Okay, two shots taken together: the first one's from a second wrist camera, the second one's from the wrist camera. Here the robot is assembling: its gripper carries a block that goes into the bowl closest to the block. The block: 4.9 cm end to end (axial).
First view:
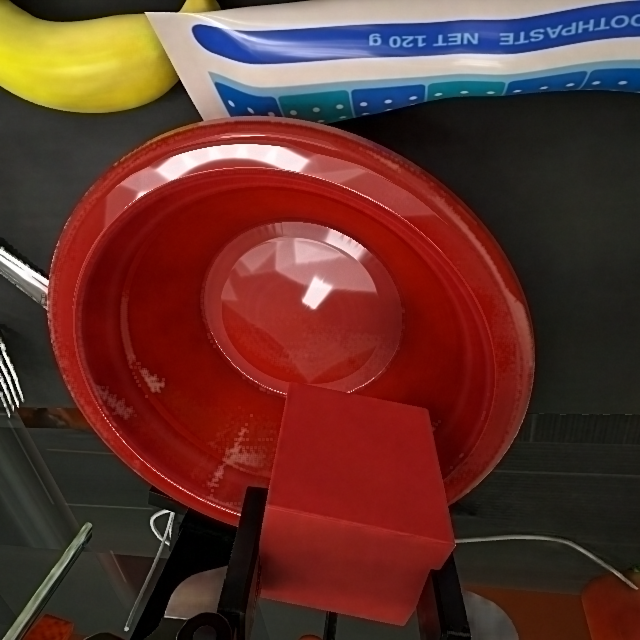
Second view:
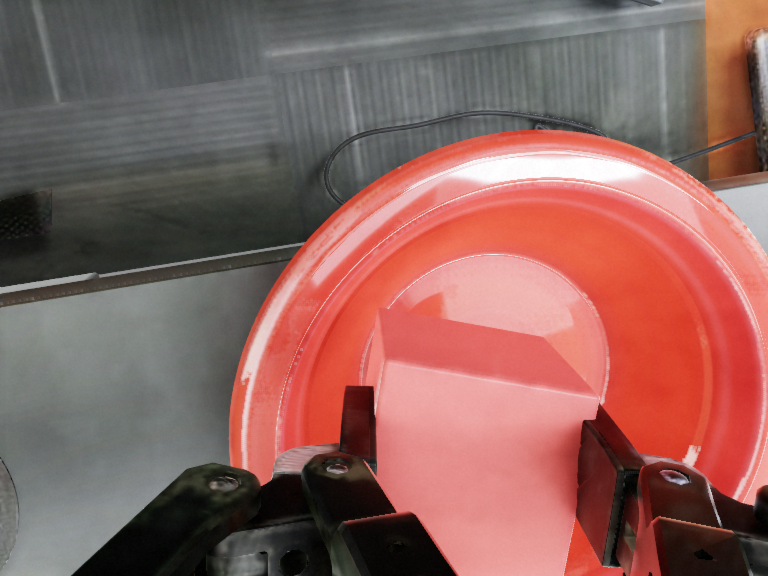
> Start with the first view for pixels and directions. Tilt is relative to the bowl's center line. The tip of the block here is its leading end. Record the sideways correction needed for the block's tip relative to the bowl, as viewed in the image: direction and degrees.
Right, 6°
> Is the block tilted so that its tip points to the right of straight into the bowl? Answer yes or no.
no
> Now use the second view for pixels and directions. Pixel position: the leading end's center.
[447, 402]
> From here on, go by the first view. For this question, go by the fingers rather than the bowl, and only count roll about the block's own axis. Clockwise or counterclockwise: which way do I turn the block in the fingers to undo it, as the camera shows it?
counterclockwise
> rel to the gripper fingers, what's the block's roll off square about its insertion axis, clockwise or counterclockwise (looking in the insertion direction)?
clockwise
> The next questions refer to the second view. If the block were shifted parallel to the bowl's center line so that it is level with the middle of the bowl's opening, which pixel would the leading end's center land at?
[441, 392]
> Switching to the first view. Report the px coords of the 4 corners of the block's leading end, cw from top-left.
[290, 379], [432, 408], [392, 492], [270, 469]
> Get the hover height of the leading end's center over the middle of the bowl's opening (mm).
7.1
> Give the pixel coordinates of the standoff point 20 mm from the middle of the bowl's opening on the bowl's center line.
[256, 421]
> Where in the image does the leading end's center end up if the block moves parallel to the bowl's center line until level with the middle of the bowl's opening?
[347, 427]
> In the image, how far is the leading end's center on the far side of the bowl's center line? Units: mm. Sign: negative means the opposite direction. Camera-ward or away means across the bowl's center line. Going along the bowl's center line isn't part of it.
9.4
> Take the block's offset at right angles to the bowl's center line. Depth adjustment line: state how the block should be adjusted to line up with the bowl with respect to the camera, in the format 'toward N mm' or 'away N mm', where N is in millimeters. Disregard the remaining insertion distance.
toward 9.4 mm
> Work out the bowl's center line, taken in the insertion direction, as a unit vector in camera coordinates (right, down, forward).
[0.16, -0.48, 0.86]
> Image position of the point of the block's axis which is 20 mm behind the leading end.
[344, 489]
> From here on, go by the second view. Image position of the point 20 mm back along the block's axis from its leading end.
[457, 427]
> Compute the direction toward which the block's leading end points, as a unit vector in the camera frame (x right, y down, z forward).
[-0.04, -0.16, 0.99]
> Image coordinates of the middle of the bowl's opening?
[533, 437]
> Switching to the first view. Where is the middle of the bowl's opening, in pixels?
[272, 384]
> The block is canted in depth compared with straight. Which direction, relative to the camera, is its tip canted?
Toward the camera
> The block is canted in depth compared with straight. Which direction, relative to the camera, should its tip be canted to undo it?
Away from the camera
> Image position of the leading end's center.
[345, 441]
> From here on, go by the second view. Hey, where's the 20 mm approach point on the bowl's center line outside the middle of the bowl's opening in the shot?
[558, 469]
